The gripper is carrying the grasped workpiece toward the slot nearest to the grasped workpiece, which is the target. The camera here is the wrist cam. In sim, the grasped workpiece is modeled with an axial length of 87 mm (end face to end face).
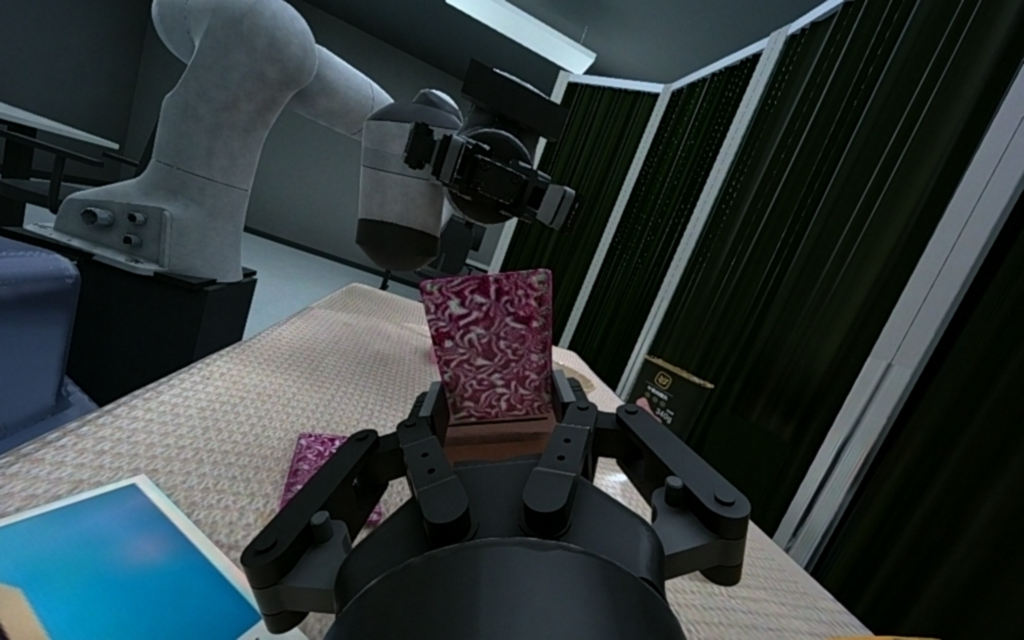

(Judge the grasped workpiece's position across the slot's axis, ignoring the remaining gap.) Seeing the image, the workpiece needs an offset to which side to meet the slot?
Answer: The left

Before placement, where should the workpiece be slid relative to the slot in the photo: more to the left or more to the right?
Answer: It should be slid more to the left.

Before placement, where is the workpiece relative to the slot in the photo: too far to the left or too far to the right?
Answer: It's too far to the right.

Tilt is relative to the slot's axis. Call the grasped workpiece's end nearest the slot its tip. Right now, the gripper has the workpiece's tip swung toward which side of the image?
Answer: Right

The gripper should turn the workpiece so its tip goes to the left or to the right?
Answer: So the tip goes to the left.

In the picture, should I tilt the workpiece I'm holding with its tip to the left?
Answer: Yes

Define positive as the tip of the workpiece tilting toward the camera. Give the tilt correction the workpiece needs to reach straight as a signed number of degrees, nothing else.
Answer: -8

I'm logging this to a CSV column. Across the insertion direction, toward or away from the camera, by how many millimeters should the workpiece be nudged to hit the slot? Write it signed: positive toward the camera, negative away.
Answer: -1.6

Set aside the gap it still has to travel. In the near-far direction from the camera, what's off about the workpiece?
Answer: It's too near the camera.
